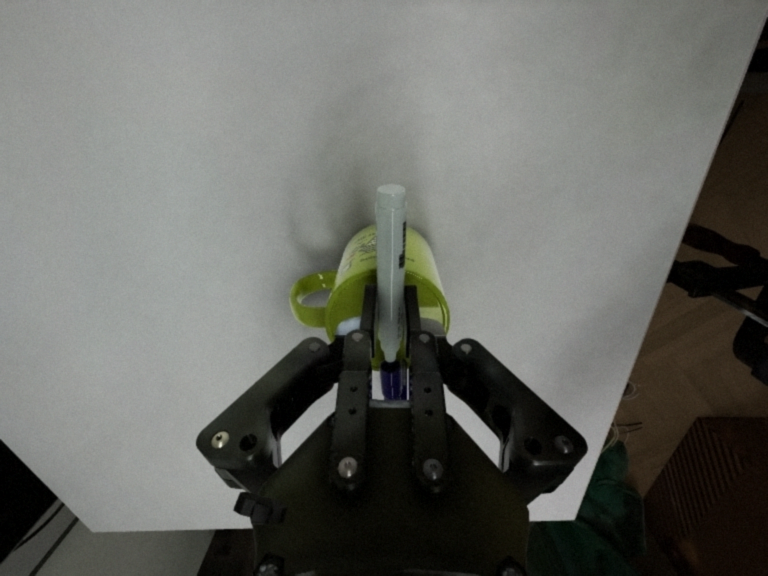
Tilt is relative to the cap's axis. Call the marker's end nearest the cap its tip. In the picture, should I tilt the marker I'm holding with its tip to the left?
No
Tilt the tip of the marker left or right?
Right
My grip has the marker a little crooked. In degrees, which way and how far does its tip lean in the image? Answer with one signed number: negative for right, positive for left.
3°
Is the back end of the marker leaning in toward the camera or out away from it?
toward
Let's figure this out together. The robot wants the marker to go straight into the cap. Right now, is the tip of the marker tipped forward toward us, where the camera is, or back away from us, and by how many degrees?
Back away from us, 10 degrees.
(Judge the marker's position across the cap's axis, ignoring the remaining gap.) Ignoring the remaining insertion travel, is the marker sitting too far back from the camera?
No.
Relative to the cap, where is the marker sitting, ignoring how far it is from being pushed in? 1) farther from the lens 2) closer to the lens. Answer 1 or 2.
2
